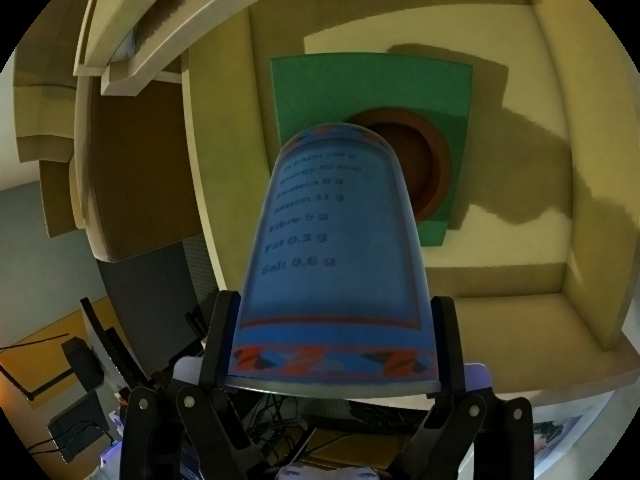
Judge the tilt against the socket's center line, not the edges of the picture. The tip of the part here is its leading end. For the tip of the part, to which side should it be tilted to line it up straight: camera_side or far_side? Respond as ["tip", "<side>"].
["tip", "far_side"]
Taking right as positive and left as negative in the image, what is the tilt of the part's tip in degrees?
5°
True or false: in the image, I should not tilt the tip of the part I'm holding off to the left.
False
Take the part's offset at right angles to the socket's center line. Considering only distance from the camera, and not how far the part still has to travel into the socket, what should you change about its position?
Move it farther from the camera
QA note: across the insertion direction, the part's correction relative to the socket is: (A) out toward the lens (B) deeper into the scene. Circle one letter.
B
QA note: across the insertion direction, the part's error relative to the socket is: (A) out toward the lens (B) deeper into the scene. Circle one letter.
A
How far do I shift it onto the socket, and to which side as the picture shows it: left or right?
30 mm to the right
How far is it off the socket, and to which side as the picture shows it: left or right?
30 mm to the left
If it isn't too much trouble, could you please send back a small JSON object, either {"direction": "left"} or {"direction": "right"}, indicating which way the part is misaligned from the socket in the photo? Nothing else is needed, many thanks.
{"direction": "left"}
